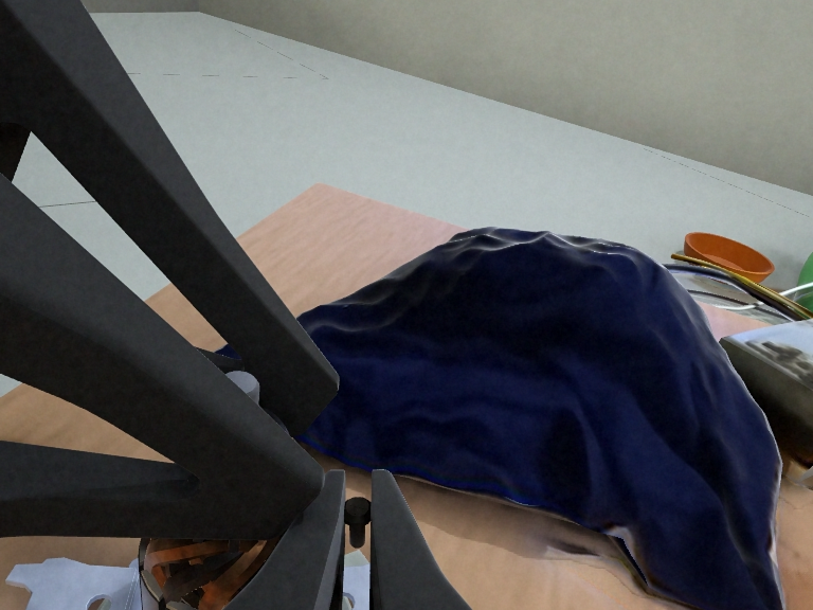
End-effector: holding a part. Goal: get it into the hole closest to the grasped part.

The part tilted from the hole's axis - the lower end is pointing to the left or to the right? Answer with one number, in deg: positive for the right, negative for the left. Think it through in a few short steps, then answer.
Lower end at [357, 543]
10 mm back along its center line: [357, 506]
If it were straight, that would be at [365, 506]
The difference has a component of 8.4 px to the left
At about 5.91 px/mm, that's 8.4 / 5.91 = 1.4 mm
Its back end leans asin(1.4 / 10) = 8° that way, so its lower end points to the right
=> 8
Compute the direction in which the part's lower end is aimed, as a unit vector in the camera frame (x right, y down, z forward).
[-0.04, 0.84, 0.54]
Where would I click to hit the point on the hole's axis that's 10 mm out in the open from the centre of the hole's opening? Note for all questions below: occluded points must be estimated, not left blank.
[350, 572]
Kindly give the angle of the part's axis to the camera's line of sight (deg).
35
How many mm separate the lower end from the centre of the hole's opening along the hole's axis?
22.4 mm
